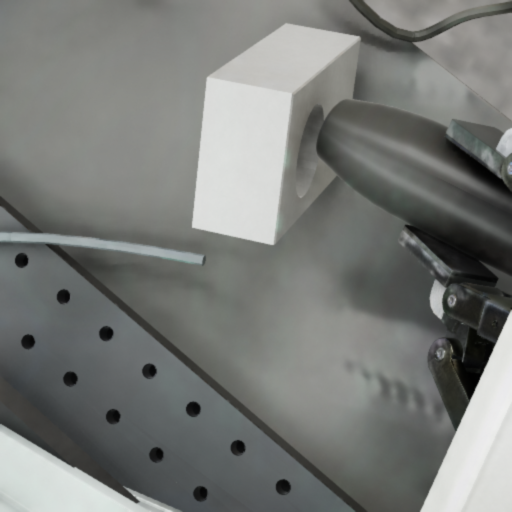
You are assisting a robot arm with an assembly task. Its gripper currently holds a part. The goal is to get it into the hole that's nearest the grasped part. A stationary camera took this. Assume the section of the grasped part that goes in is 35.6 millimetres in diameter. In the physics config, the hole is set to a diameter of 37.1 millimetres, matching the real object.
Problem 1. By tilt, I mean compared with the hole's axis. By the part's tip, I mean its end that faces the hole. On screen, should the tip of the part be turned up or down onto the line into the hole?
down
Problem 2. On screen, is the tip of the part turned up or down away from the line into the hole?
up
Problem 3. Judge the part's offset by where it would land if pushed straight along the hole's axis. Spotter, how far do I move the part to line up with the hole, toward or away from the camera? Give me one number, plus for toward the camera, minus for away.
-5.0 mm
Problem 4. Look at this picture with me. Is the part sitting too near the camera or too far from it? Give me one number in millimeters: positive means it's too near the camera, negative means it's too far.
+5.0 mm
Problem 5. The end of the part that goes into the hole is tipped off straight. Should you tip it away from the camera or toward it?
toward
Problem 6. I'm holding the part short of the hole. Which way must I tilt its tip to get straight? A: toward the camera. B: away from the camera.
A
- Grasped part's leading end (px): (331, 127)
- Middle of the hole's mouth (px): (310, 150)
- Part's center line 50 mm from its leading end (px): (445, 183)
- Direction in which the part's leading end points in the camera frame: [-0.83, -0.45, 0.33]
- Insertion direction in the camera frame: [-0.95, -0.21, 0.24]
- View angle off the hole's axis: 77°
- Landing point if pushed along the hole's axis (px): (312, 123)
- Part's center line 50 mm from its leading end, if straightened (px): (459, 152)
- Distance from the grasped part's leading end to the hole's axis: 11.5 mm
